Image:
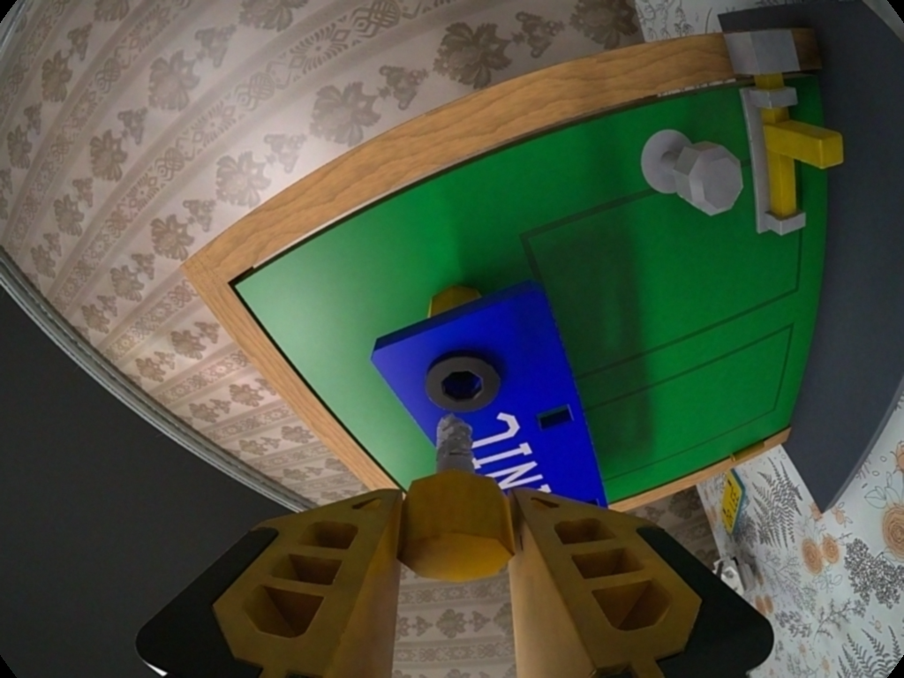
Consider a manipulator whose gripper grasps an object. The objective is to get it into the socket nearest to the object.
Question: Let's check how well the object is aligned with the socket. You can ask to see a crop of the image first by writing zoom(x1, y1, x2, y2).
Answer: zoom(320, 350, 530, 560)
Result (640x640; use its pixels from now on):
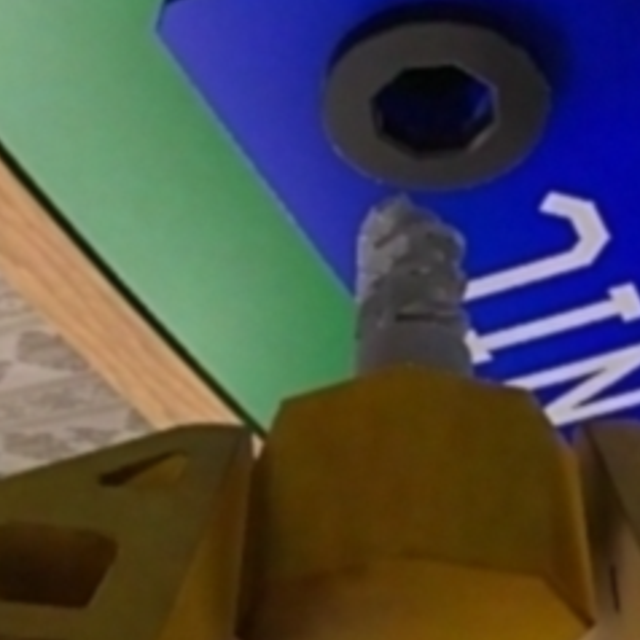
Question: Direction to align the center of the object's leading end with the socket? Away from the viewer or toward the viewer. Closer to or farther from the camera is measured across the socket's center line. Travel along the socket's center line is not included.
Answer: Toward
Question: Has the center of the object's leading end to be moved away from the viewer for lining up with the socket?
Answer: No
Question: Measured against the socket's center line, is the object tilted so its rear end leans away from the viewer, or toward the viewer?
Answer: Toward
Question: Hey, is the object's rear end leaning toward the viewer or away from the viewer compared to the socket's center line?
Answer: Toward
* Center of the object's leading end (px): (410, 226)
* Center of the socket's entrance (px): (435, 113)
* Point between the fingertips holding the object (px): (418, 472)
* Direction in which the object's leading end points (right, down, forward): [0.00, -0.50, 0.87]
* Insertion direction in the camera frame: [0.00, -0.57, 0.82]
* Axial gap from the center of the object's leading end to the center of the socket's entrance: 12.9 mm
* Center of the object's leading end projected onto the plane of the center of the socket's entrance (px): (410, 136)
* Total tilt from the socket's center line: 5 deg
